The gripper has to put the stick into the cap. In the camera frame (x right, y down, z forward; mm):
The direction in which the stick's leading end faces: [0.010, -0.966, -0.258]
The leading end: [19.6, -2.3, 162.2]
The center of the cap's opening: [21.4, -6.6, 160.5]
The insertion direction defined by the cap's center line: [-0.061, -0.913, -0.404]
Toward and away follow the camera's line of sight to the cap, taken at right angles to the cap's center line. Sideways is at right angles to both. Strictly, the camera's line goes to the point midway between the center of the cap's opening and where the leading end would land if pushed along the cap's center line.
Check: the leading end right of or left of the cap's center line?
left
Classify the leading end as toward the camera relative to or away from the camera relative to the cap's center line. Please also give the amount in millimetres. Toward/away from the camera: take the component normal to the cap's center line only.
0.4 mm toward
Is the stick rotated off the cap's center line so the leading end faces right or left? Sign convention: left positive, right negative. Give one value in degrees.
-3
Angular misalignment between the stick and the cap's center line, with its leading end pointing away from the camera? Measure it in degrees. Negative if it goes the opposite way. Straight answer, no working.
9
